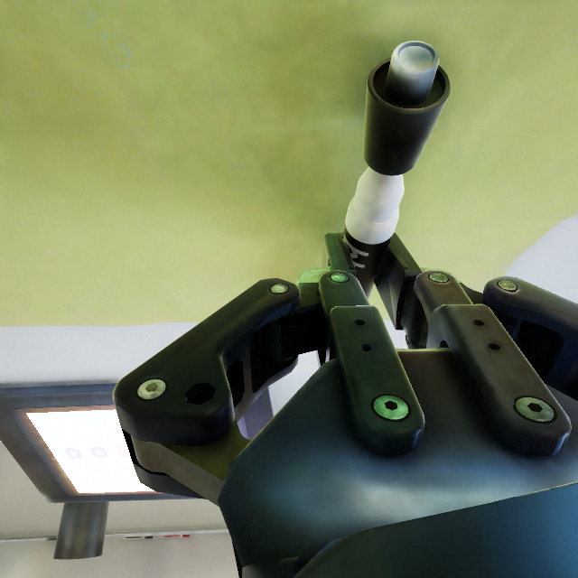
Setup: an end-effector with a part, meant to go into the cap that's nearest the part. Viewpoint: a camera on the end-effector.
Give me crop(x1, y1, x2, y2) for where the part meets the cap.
crop(300, 110, 490, 300)
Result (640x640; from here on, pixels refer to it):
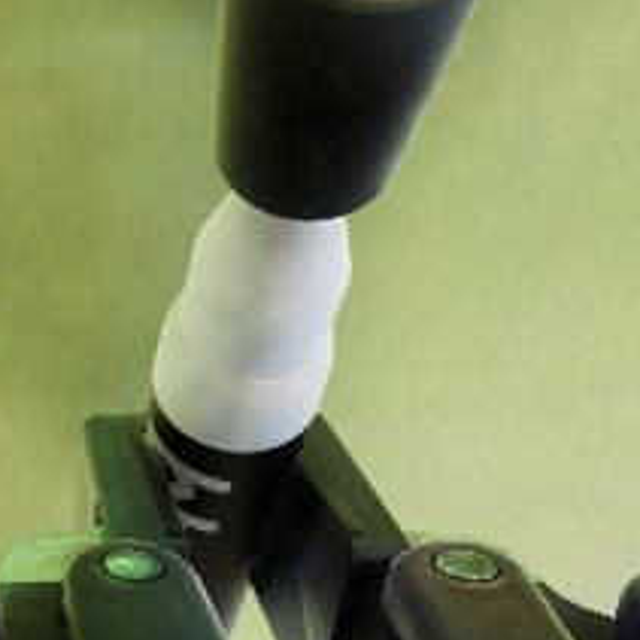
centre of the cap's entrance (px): (304, 148)
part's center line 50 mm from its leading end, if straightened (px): (218, 473)
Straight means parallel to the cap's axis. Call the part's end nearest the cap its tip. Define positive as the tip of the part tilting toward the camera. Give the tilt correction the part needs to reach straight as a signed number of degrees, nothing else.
4
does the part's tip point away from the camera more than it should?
yes
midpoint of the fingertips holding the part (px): (198, 487)
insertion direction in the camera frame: [-0.03, -0.42, -0.91]
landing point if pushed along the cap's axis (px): (303, 149)
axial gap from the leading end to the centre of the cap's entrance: 3.7 mm
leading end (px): (295, 180)
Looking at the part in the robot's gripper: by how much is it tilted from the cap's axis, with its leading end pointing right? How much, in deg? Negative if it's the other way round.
+1
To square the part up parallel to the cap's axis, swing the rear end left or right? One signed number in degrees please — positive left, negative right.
-1
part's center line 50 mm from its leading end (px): (202, 494)
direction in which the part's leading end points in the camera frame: [0.01, -0.47, -0.88]
